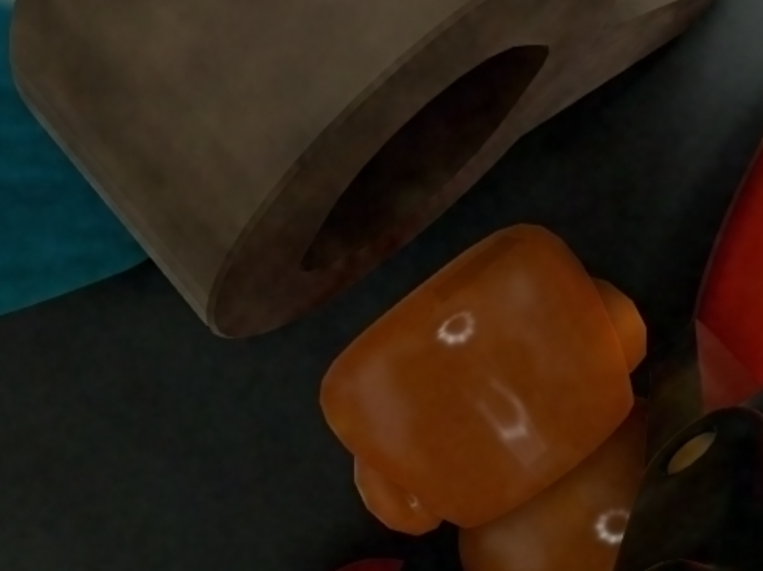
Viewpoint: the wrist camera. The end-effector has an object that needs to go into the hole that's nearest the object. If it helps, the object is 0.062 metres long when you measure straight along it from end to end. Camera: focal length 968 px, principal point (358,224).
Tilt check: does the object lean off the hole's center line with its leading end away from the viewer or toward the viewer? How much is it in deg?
5.6 degrees toward
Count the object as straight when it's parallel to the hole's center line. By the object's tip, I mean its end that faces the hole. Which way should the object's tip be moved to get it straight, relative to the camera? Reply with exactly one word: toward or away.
away
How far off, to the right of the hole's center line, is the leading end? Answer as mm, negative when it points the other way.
-12.6
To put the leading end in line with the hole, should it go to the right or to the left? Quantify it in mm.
12.6 mm right
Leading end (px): (410,293)
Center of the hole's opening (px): (425,160)
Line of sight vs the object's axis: 87.0 degrees
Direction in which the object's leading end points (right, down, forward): [-0.62, -0.77, 0.14]
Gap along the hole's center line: 11.2 mm
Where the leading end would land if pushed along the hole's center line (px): (351,227)
